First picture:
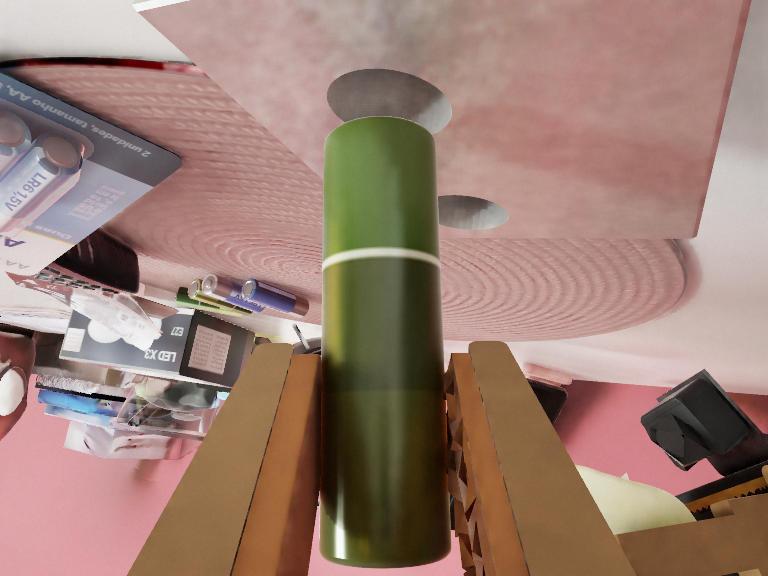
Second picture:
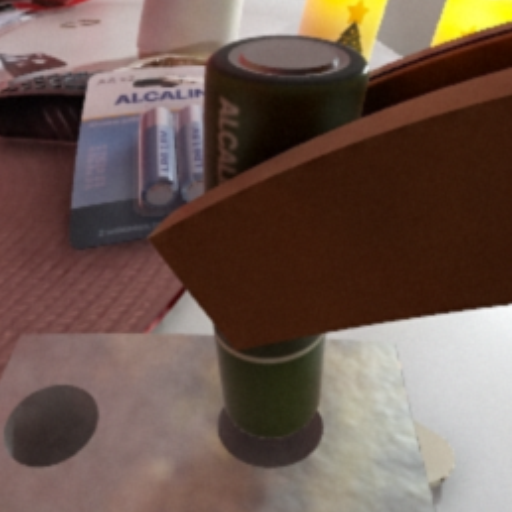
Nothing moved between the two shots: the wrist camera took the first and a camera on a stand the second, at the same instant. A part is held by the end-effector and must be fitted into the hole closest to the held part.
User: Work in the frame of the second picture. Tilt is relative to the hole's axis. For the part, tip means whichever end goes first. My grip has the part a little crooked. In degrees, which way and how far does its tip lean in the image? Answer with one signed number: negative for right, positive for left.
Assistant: -3.2°
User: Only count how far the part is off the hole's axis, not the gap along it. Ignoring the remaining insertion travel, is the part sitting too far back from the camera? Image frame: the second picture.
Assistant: Yes.
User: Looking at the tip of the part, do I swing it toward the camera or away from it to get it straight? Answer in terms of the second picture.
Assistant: Toward
